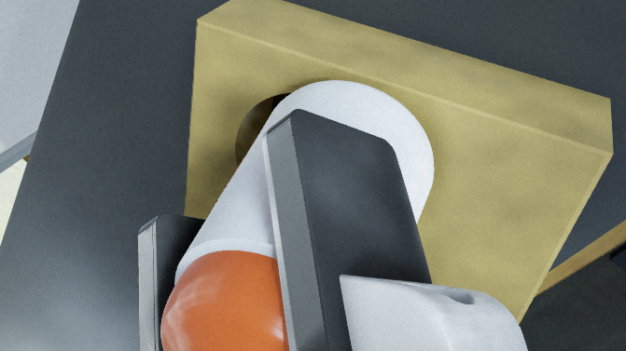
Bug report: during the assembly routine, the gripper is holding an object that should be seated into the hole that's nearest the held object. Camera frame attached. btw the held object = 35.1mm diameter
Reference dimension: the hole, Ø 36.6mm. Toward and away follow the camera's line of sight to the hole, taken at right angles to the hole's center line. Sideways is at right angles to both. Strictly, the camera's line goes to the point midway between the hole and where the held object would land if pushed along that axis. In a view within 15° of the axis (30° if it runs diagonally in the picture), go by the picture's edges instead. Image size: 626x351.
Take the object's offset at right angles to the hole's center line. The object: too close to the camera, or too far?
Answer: Too close
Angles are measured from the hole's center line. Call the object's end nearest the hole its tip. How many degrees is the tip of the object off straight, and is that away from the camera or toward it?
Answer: 2.2°, toward the camera
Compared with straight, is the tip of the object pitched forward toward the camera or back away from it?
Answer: The tip is pitched forward toward the camera.
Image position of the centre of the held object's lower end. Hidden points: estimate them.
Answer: (349, 152)
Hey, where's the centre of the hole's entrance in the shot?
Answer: (308, 169)
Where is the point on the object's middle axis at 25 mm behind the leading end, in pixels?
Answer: (310, 230)
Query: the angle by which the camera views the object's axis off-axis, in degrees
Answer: 37.2
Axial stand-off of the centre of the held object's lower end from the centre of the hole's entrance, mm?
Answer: 2.4 mm
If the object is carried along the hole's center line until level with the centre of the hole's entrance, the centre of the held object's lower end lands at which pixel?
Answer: (352, 147)
